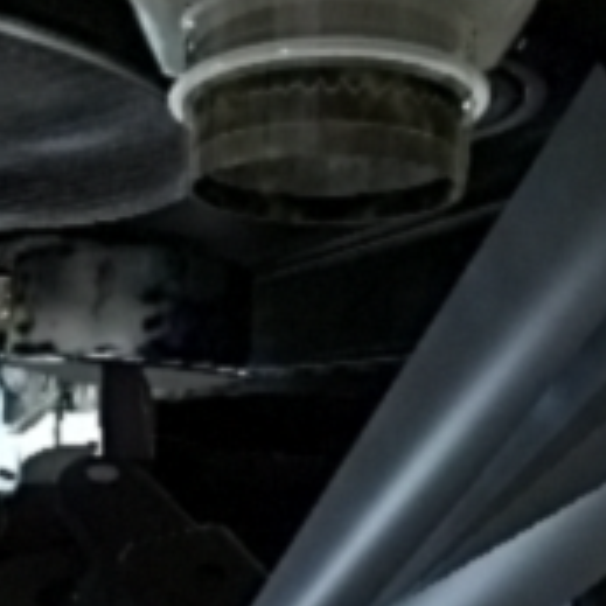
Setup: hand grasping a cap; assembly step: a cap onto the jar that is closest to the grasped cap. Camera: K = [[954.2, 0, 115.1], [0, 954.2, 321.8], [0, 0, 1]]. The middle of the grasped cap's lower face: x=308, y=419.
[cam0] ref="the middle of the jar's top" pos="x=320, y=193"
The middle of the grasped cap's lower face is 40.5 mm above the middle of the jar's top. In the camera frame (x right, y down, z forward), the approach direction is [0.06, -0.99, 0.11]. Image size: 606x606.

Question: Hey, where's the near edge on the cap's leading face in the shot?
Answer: x=307, y=459
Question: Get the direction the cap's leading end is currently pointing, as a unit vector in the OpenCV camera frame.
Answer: [0.00, -1.00, -0.09]
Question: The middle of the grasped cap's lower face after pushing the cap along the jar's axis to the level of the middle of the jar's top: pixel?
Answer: x=317, y=170
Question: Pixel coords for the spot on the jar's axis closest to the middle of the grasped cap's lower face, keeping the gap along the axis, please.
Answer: x=312, y=421
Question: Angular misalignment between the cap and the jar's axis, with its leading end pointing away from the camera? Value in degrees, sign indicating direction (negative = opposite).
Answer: -12
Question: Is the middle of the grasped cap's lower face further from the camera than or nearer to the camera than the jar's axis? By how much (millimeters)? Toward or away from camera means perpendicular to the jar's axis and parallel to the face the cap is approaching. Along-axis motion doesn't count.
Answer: Hard to tell from this view: probably between 21.0 mm nearer and 10.0 mm nearer. A closer look or another angle would help.
